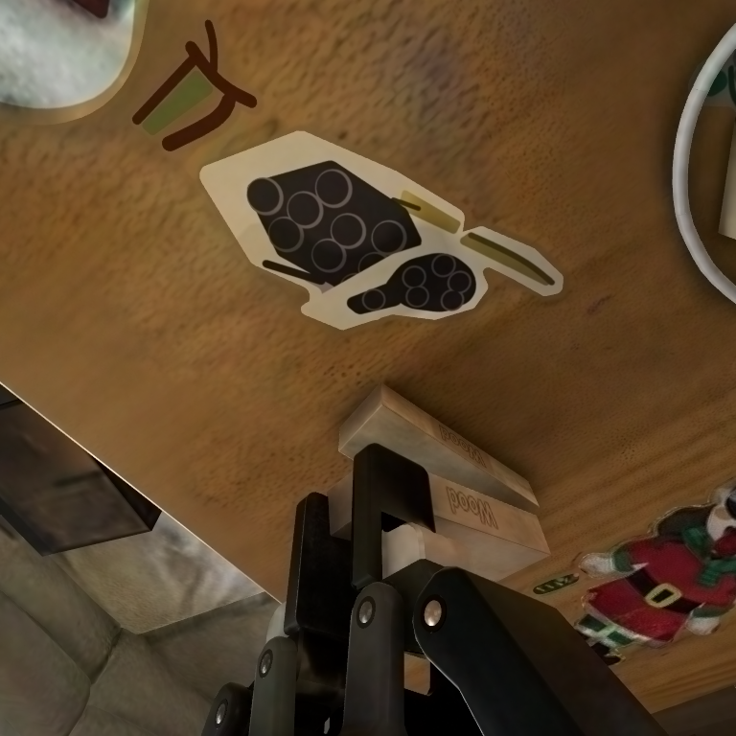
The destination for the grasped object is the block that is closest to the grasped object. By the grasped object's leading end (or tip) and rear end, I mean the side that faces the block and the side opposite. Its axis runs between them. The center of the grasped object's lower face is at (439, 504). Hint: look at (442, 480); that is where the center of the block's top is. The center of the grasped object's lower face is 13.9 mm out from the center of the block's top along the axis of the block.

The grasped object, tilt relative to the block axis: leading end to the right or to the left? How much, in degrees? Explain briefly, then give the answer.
Leading end at (439, 504)
10 mm back along its center line: (446, 532)
If it were straight, that would be at (444, 527)
The difference has a component of 0.9 px to the right
At about 3.21 px/mm, that's 0.9 / 3.21 = 0.3 mm
Its rear end leans asin(0.3 / 10) = 2° that way, so its leading end points to the left
So: 2 deg left
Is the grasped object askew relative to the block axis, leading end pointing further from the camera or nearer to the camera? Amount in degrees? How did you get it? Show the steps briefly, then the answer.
If it were straight, the grasped object would be seen about 44° from end-on
It's seen about 62° from end-on
Its rear end leans 62 - 44 = 18° further from the camera, so its leading end points nearer to the camera
So: 18 deg nearer
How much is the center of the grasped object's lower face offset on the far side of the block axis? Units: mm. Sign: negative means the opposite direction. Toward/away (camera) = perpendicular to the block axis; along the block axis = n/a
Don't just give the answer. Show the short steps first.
Leading end at (439, 504), block at (442, 480)
Gap along the axis ≈ 13.9 mm
Pushed straight on, it lands at (434, 476)
Its miss has a component of 5.9 px nearer to the camera
Scale that way ≈ 2.17 px/mm
Offset = 5.9 / 2.17 = 2.7 mm
So: -2.7
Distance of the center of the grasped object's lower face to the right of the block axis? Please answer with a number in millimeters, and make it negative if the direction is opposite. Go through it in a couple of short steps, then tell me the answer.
Leading end at (439, 504), block at (442, 480)
Gap along the axis ≈ 13.9 mm
Pushed straight on, it lands at (434, 476)
Its miss has a component of 7.5 px to the left
Scale that way ≈ 2.83 px/mm
Offset = 7.5 / 2.83 = 2.7 mm
So: -2.7
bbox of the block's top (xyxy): [336, 402, 541, 545]
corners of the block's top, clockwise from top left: (381, 402), (541, 507), (493, 545), (336, 452)
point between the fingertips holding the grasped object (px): (361, 486)
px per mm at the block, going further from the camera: 2.2
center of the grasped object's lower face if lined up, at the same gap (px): (448, 508)
